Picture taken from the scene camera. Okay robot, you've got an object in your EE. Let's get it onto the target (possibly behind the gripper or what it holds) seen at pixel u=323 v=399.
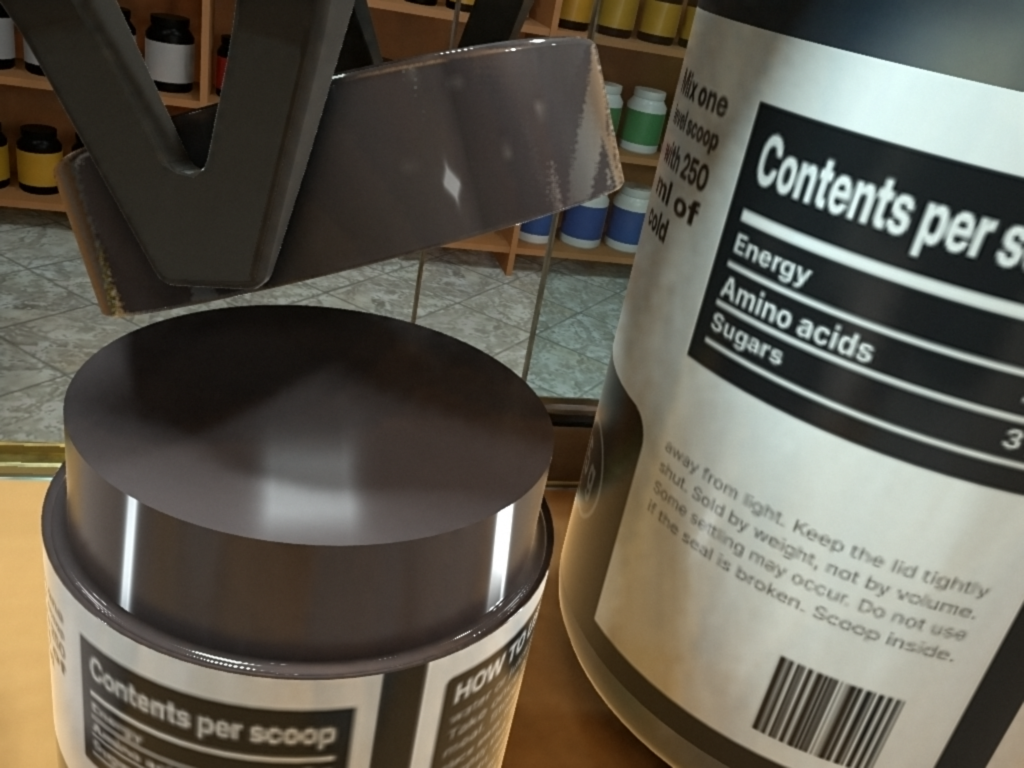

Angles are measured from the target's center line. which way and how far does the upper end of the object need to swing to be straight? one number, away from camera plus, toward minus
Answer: -16.1°
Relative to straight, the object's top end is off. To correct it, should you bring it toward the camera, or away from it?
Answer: toward
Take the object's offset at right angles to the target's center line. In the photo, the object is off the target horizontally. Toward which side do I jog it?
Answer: The left side
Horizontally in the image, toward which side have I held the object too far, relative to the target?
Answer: The right.
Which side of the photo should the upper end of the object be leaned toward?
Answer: The right.
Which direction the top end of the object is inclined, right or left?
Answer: It is inclined to the left.
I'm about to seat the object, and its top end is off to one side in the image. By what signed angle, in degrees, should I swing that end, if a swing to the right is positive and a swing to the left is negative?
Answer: 21.5°
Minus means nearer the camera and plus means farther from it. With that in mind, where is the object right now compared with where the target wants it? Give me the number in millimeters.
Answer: +13.2 mm
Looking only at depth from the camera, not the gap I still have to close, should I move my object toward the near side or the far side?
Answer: Toward the near side.
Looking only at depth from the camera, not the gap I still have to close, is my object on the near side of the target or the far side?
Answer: It's on the far side.
